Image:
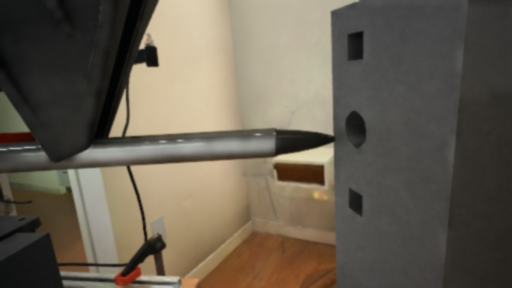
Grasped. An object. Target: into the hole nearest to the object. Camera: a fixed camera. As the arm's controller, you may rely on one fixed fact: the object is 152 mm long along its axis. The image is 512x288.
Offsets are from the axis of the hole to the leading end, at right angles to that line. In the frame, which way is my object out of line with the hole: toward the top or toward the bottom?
bottom

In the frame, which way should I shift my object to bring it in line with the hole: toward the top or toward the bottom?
top

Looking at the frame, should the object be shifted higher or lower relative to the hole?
Higher

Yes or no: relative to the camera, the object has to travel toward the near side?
No

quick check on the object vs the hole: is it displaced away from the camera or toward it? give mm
toward the camera, 2 mm

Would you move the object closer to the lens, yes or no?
No

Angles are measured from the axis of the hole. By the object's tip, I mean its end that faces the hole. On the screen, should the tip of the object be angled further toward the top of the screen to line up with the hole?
Yes

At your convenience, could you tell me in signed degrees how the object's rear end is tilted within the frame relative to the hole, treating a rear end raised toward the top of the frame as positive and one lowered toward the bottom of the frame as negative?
+7°

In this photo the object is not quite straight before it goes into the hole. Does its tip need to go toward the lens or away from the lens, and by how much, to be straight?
Away from the lens, 13°

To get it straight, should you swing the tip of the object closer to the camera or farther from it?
farther

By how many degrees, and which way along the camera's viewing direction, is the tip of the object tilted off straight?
13° toward the camera
